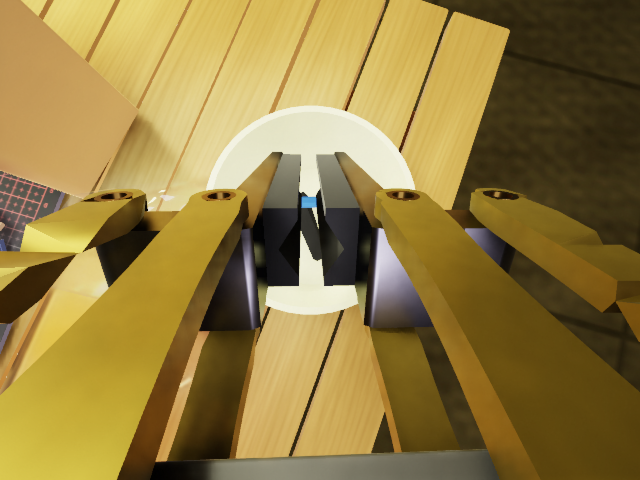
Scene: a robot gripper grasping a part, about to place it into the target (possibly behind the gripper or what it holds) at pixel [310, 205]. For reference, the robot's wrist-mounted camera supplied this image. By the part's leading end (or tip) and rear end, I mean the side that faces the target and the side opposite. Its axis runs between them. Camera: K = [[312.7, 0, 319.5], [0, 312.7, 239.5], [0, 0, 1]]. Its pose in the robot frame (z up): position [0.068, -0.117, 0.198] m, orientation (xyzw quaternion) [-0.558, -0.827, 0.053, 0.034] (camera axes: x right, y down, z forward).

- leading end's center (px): [308, 203]
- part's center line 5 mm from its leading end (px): [308, 200]
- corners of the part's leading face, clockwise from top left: [299, 198], [317, 198], [318, 207], [299, 207]
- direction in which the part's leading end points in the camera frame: [-0.04, 0.13, 0.99]
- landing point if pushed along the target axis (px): [309, 204]

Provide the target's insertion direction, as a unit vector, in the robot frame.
[0.00, 0.00, -1.00]

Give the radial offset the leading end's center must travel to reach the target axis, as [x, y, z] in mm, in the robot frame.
[0.1, 0.7, 0.0]

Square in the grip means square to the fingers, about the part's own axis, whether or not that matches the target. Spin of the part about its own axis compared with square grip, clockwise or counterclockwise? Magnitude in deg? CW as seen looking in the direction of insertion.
counterclockwise, 1°

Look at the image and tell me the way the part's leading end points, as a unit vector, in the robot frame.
[0.01, -0.04, -1.00]

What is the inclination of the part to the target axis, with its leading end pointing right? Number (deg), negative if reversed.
-2

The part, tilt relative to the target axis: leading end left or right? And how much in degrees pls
left, 2°

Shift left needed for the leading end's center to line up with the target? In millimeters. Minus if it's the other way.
-0.6
